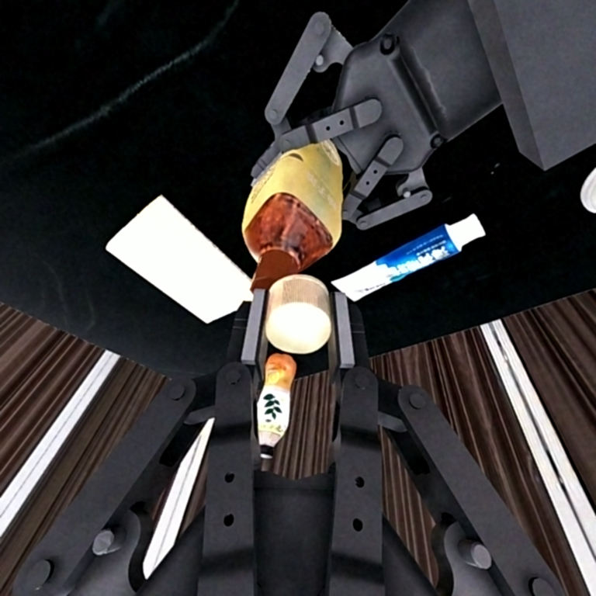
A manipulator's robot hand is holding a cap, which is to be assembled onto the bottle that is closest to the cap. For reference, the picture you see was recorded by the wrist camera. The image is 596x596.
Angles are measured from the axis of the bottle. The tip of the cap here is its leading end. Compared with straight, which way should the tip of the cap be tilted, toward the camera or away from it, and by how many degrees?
Toward the camera, 15.0°
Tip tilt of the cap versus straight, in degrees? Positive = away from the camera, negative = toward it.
+15.0°
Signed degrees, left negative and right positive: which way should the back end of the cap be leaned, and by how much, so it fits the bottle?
-3.5°
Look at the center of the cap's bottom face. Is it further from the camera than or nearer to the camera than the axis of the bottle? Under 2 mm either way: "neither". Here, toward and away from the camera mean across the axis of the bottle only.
nearer
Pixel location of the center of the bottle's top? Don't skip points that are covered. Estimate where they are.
[271, 292]
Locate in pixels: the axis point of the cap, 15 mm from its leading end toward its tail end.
[298, 316]
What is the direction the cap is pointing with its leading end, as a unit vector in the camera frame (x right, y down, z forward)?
[0.02, -0.55, 0.84]
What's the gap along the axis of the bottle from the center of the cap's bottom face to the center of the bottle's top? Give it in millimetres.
4.7 mm
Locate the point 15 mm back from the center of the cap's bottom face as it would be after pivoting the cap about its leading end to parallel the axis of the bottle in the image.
[294, 321]
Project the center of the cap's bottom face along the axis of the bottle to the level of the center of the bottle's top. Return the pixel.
[299, 292]
